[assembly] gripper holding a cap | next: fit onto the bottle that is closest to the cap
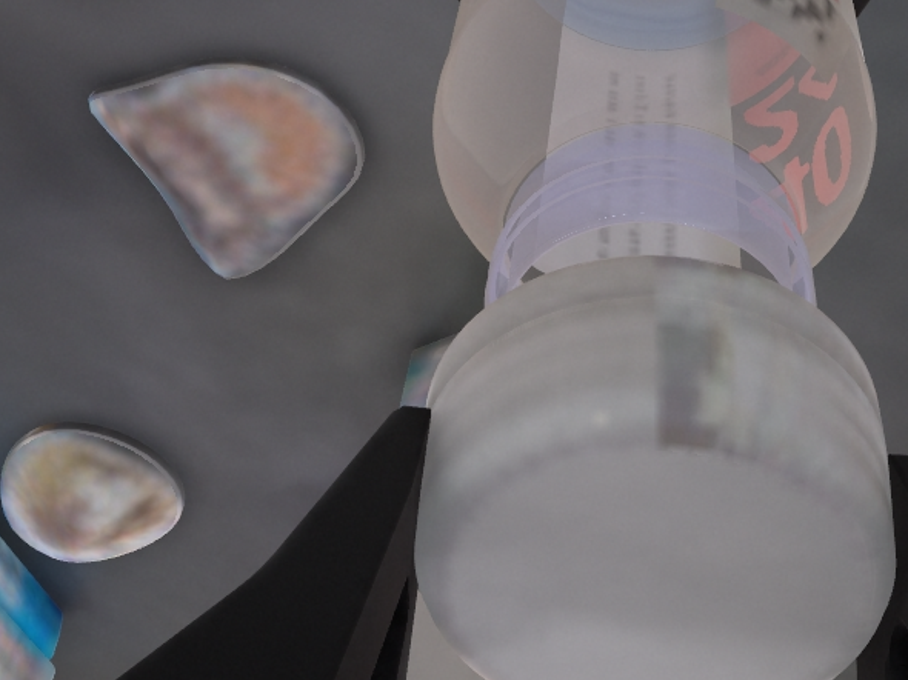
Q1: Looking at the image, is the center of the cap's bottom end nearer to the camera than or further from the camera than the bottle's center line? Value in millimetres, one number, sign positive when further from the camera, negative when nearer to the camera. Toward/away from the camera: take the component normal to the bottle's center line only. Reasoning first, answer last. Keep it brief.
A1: Leading end at x=649, y=428, bottle at x=647, y=346
Gap along the axis ≈ 21.0 mm
Pushed straight on, it lands at x=651, y=291
Its miss has a component of 54.6 px nearer to the camera
Scale that way ≈ 7.32 px/mm
Offset = 54.6 / 7.32 = 7.5 mm
Answer: -7.5

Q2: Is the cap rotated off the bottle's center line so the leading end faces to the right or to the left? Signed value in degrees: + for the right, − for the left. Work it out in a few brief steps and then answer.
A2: Leading end at x=649, y=428
20 mm back along its center line: x=651, y=593
If it were straight, that would be at x=646, y=594
The difference has a component of 5.2 px to the right
At about 12.2 px/mm, that's 5.2 / 12.2 = 0.4 mm
Its rear end leans asin(0.4 / 20) = 1° that way, so its leading end points to the left
Answer: -1

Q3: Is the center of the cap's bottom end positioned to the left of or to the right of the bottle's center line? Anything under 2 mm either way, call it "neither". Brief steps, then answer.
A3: Leading end at x=649, y=428, bottle at x=647, y=346
Gap along the axis ≈ 21.0 mm
Pushed straight on, it lands at x=651, y=291
Its miss has a component of 3.1 px to the right
Scale that way ≈ 9.41 px/mm
Offset = 3.1 / 9.41 = 0.3 mm
Answer: neither
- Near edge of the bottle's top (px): x=650, y=212
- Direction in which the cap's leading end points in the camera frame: [0.07, -0.60, 0.79]
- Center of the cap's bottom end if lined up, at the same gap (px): x=644, y=484
